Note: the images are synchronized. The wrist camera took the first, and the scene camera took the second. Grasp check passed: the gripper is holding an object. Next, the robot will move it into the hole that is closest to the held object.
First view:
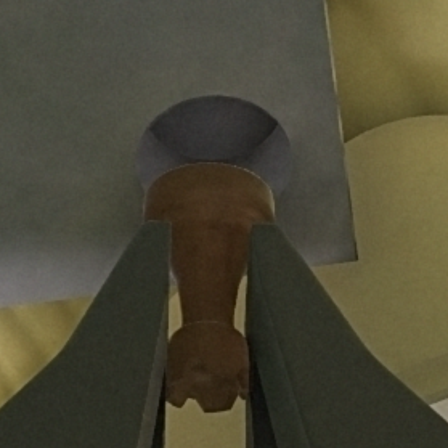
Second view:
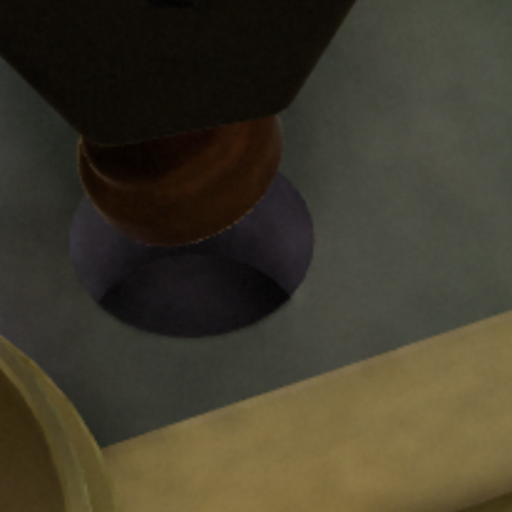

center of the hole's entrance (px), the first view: (214, 162)
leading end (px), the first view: (208, 199)
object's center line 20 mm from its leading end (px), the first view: (207, 353)
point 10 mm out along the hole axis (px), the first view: (215, 210)
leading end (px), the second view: (188, 163)
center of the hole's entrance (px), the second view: (191, 237)
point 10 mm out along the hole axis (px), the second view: (188, 153)
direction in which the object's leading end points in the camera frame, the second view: [0.35, 0.41, 0.84]
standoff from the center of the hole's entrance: 8 mm
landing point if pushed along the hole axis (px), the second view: (190, 229)
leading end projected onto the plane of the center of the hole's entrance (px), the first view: (208, 161)
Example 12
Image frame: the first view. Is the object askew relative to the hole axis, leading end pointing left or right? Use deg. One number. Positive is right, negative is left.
1
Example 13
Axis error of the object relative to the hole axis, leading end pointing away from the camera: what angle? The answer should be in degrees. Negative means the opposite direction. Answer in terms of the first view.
-19
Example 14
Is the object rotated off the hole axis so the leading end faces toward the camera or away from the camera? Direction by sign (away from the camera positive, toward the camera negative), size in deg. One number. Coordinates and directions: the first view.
-19
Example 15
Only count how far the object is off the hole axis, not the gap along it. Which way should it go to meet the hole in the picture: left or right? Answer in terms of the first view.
Right
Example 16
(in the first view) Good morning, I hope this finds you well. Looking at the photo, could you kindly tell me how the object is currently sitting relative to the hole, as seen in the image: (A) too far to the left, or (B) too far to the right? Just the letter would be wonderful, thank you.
A
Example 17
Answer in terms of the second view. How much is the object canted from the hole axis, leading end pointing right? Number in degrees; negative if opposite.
19
